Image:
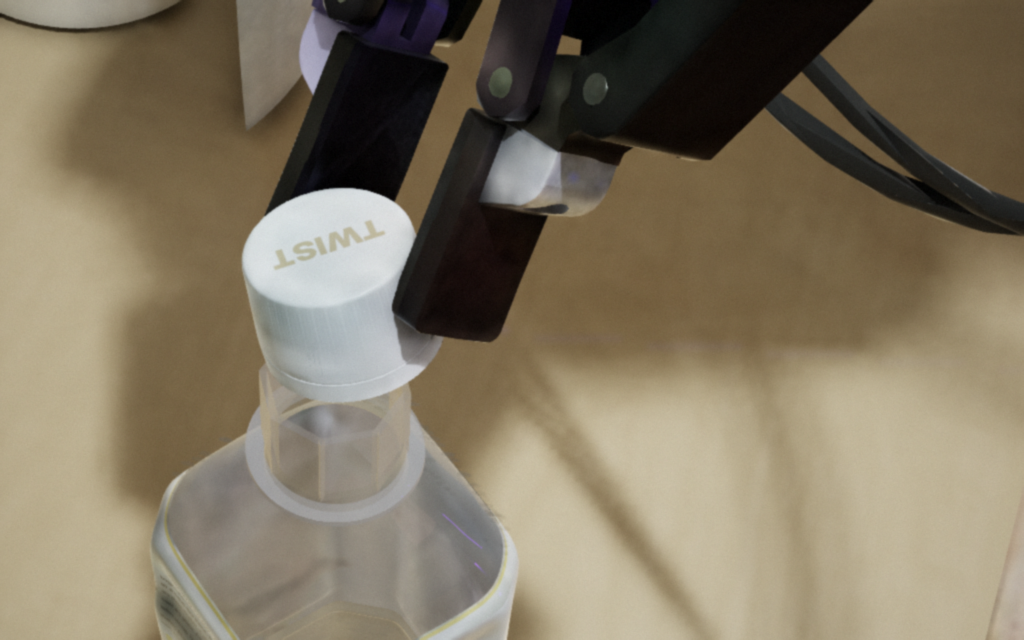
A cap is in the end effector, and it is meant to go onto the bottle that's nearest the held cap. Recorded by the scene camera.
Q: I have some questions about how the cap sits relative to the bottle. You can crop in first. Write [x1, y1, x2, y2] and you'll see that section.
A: [140, 190, 430, 480]
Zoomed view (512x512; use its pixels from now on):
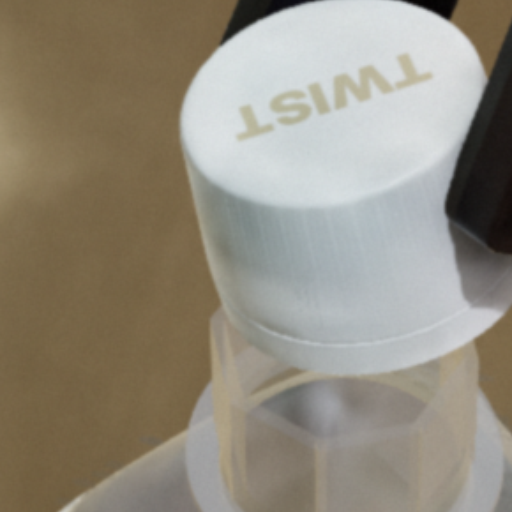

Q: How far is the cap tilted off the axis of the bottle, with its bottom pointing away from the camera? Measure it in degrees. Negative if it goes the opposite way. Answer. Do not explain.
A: -10

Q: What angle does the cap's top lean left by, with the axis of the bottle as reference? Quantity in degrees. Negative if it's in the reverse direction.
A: +12

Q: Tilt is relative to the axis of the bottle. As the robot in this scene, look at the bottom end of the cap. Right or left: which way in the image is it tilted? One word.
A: right

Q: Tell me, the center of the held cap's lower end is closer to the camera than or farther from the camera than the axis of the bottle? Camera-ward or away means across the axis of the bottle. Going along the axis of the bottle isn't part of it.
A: Farther

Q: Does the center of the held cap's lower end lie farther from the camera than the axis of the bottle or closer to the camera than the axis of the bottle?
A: Farther

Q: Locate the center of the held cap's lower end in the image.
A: (378, 256)

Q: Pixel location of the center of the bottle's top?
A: (344, 340)

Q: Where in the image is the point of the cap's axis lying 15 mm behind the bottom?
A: (347, 145)

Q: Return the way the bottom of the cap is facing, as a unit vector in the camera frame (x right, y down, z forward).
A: [0.16, 0.71, 0.69]

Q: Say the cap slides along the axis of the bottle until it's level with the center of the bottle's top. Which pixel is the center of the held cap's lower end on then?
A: (377, 310)
